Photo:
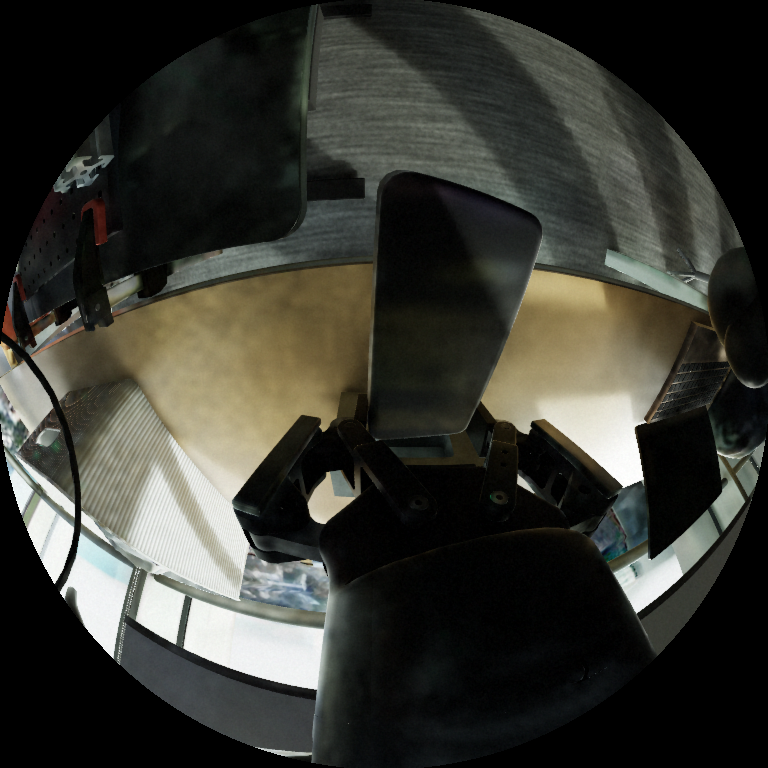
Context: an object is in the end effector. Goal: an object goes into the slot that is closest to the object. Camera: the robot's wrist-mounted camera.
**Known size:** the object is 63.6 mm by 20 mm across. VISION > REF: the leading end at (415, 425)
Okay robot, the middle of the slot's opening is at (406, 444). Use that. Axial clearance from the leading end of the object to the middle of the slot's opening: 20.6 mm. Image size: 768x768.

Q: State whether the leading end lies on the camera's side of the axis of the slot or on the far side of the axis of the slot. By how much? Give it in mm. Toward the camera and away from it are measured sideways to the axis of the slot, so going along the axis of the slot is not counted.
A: camera's side, 0.4 mm
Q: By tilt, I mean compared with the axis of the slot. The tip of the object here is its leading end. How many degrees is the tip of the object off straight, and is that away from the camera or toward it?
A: 10.7°, away from the camera
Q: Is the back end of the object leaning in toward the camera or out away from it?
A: toward
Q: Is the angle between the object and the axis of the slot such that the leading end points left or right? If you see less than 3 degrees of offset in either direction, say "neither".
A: neither
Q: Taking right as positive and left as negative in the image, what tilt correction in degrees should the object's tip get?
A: 1.9°
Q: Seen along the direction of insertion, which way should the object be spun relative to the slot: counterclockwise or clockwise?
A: It should be spun clockwise.
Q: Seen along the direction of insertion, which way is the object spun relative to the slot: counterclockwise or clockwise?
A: It's spun counterclockwise.
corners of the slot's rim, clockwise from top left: (359, 430), (448, 432), (454, 456), (357, 456)
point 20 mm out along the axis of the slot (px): (409, 424)
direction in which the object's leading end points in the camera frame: [-0.04, 0.67, 0.75]
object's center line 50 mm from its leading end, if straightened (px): (427, 360)
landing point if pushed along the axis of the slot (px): (412, 445)
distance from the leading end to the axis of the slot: 4.3 mm
